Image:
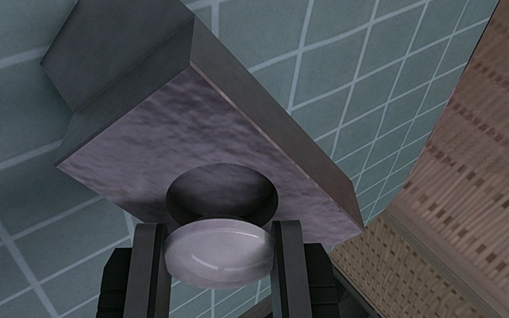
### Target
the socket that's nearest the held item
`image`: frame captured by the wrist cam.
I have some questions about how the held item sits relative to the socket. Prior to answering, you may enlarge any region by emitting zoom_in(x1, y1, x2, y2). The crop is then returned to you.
zoom_in(110, 128, 300, 318)
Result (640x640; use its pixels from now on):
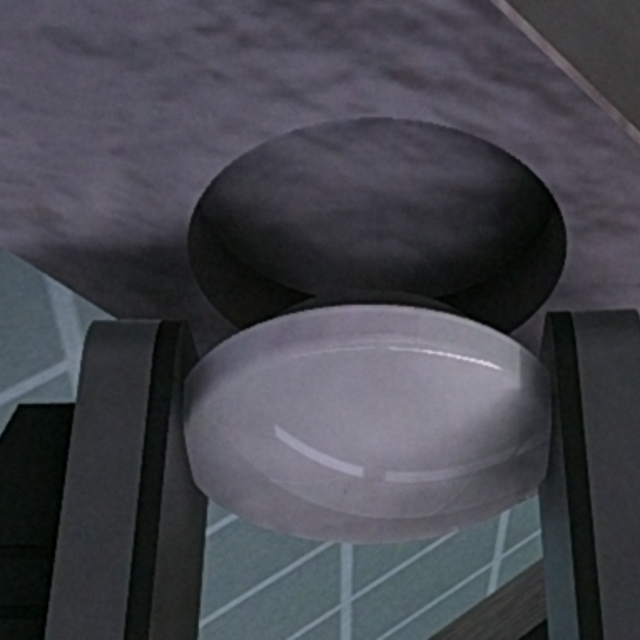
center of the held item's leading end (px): (371, 362)
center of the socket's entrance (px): (378, 254)
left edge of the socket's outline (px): (187, 252)
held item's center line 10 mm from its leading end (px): (369, 474)
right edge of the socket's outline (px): (566, 255)
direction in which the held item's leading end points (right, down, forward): [-0.04, -0.72, 0.69]
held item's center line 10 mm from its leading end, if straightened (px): (369, 470)

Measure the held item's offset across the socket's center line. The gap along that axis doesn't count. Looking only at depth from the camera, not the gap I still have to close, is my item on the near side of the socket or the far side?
It's on the far side.

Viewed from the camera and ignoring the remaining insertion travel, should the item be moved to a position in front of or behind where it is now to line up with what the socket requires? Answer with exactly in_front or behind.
in_front

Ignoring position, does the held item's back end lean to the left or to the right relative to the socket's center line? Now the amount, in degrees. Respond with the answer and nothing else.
0 deg

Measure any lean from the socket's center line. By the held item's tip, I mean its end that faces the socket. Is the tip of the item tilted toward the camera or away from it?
toward

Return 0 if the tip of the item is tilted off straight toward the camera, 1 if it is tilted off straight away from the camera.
0
